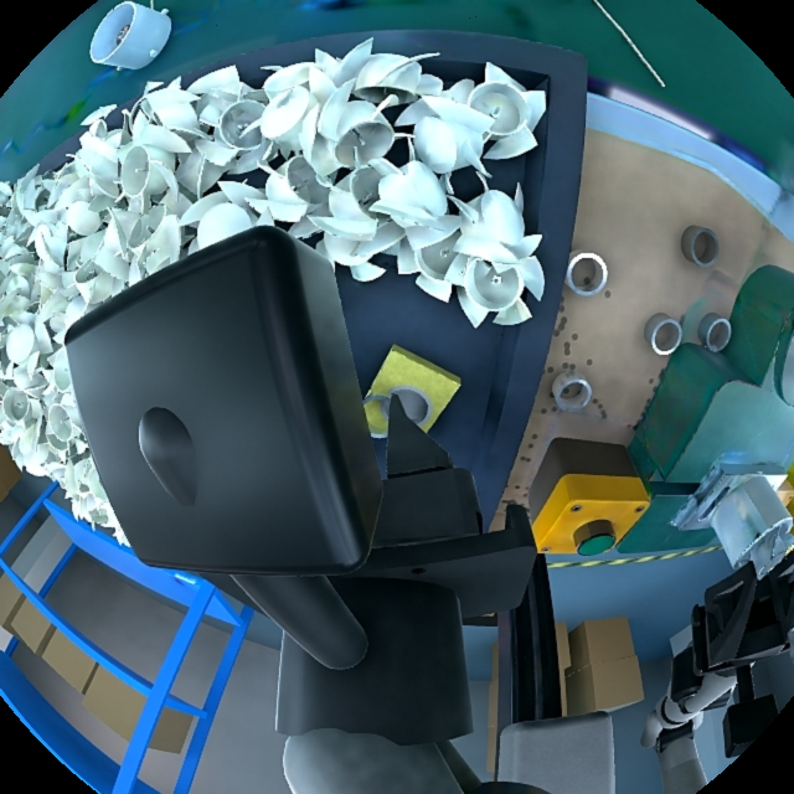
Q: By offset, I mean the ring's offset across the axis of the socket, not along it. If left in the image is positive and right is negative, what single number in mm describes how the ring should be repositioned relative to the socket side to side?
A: -13.0 mm

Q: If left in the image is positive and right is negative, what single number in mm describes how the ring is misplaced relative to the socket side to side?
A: +13.0 mm

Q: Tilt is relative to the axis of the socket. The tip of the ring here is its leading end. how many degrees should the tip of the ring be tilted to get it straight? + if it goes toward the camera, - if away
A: +20°
